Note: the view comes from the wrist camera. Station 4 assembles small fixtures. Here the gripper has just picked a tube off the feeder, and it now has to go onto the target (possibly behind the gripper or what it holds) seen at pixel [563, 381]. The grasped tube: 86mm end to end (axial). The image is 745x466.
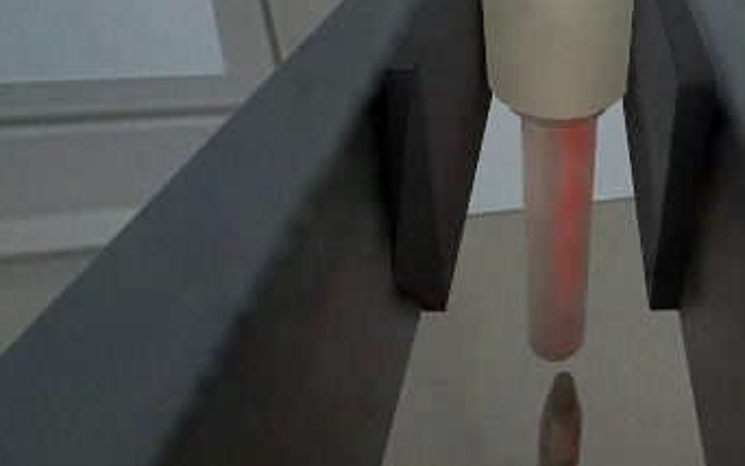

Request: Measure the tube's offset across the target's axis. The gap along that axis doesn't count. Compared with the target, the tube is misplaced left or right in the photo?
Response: Left

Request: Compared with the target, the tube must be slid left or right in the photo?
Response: Right

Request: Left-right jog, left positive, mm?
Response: -2.1 mm

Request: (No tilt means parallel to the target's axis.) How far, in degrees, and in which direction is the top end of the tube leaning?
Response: 2° to the left

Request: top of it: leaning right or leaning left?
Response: left

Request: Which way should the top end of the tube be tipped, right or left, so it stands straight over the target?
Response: It should be tipped right.

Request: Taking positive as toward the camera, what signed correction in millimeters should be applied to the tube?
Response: +9.1 mm

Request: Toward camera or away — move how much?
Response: 9.1 mm toward the camera.

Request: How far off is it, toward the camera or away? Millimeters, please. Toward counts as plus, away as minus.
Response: -9.1 mm

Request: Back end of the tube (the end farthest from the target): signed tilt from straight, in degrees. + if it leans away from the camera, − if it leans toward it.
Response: -3°

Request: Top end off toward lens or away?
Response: toward

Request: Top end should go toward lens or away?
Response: away
